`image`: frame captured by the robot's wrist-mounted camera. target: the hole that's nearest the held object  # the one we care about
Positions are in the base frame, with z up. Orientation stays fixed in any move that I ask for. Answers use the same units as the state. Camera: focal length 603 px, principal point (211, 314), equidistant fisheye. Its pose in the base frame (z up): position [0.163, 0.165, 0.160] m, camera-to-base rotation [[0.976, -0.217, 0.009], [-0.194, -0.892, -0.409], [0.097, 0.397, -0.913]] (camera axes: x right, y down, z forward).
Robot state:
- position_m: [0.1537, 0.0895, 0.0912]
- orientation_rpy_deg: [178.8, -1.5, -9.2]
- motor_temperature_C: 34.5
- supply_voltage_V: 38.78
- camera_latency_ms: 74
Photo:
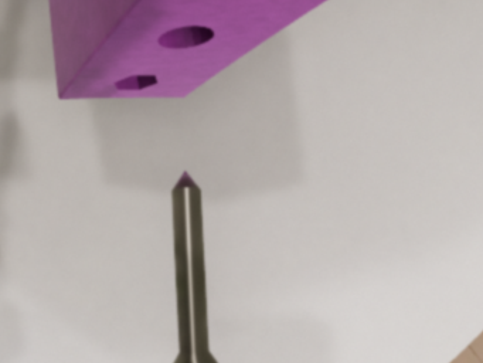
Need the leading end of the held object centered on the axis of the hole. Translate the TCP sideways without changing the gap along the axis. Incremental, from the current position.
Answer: [0.0031, 0.0009, 0.0031]
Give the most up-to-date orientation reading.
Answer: [178.8, -1.5, -9.2]
